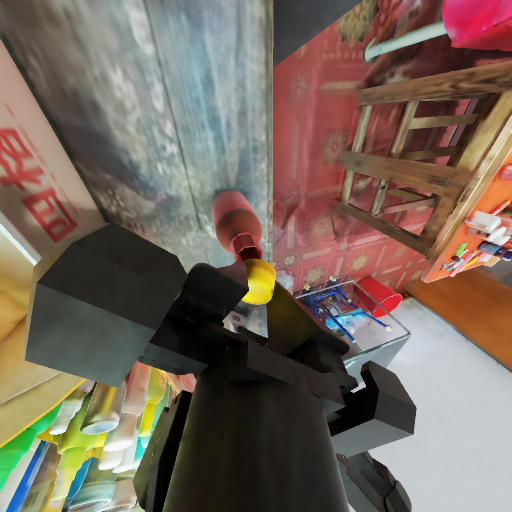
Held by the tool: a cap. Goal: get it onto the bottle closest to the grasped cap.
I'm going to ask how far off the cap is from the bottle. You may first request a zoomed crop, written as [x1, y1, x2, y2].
[200, 220, 300, 320]
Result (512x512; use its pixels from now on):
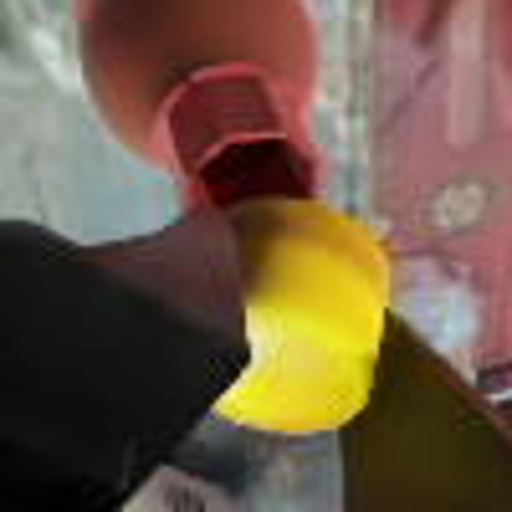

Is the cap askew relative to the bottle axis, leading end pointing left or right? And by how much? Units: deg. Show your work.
Leading end at (295, 256)
20 mm back along its center line: (272, 347)
If it were straight, that would be at (326, 332)
The difference has a component of 56.7 px left
At about 6.13 px/mm, that's 56.7 / 6.13 = 9.2 mm
Its back end leans asin(9.2 / 20) = 27° that way, so its leading end points right
So: 27 deg right
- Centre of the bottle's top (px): (252, 192)
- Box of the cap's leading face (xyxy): [205, 190, 386, 314]
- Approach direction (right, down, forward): [-0.25, -0.56, 0.79]
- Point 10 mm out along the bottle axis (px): (264, 223)
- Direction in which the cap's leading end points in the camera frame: [0.20, -0.70, 0.69]
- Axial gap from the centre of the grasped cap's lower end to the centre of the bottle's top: 17.7 mm
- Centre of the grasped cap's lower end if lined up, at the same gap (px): (274, 249)
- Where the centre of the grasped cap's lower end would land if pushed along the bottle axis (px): (271, 200)
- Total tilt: 28 deg
